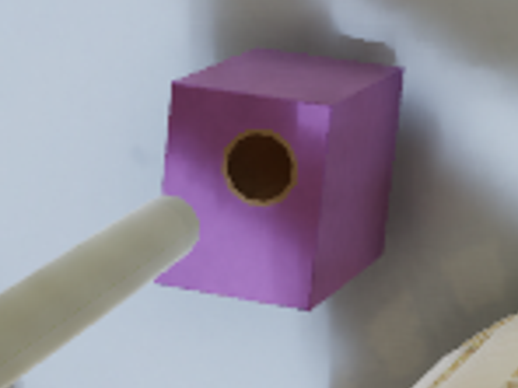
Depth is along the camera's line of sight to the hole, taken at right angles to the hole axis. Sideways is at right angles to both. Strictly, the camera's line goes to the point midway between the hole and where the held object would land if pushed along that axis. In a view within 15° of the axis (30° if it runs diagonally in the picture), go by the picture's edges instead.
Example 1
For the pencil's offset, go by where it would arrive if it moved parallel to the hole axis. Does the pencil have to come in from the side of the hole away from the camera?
No

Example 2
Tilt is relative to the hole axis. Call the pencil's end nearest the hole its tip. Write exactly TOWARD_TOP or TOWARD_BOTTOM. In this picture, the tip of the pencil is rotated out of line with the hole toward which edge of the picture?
TOWARD_TOP

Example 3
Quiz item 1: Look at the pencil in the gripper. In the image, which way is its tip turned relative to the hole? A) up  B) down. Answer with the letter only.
A
